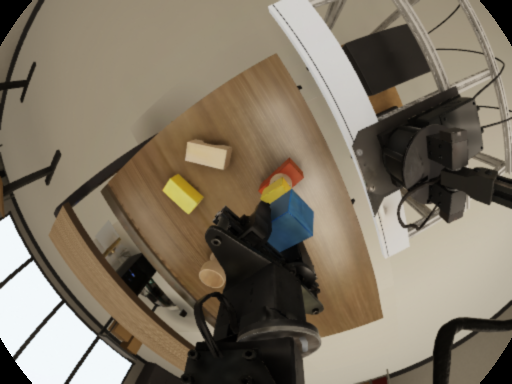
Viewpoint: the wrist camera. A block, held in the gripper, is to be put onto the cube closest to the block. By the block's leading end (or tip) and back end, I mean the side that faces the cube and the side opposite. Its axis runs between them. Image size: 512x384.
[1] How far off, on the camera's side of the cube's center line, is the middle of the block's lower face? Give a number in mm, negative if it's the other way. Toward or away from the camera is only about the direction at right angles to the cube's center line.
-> 2.6
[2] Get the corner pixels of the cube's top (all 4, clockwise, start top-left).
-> (259, 198), (281, 184), (297, 205), (275, 218)
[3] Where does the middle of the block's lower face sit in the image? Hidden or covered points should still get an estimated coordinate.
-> (277, 216)
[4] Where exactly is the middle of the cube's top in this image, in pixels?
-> (278, 201)
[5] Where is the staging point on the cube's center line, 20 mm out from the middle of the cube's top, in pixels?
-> (277, 210)
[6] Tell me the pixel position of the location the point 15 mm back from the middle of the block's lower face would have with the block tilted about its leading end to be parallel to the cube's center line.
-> (276, 225)
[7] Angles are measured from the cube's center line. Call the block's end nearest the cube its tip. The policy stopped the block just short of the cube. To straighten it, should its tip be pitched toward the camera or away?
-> Its tip should be pitched away from the camera.
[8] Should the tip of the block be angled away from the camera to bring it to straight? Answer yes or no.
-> yes
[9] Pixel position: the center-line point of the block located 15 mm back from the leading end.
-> (274, 227)
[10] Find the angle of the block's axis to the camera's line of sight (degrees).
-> 40.6
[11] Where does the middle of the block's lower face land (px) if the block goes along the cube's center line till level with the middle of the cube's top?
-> (279, 199)
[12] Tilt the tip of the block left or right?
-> Left
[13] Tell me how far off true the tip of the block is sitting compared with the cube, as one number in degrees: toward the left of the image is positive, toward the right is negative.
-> -4.2°
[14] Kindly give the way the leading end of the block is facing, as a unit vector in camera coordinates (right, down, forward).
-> [0.24, -0.53, 0.81]
